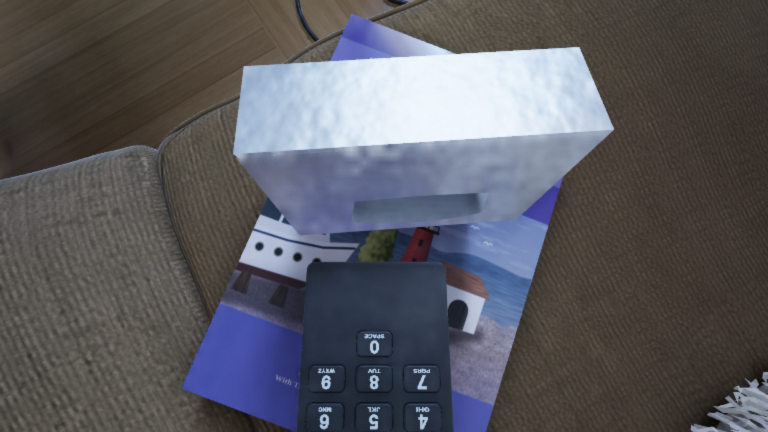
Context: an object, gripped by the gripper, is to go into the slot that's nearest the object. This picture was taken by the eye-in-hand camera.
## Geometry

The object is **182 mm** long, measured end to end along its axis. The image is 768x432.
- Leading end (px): (377, 263)
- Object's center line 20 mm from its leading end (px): (376, 324)
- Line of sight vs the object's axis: 82.7°
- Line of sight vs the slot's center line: 67.9°
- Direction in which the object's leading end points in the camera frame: [0.00, -0.96, 0.27]
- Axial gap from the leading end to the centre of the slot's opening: 17.5 mm
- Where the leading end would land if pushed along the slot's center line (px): (373, 216)
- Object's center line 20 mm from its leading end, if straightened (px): (381, 324)
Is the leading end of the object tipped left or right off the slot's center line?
Right
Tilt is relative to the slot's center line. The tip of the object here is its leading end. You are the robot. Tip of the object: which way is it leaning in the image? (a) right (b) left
a
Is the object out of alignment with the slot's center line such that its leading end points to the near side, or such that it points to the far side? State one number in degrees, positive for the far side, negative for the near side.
-5.5
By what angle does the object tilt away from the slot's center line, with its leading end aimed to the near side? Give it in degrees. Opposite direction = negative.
5.5
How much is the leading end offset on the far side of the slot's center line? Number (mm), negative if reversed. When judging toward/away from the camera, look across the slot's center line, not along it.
1.6
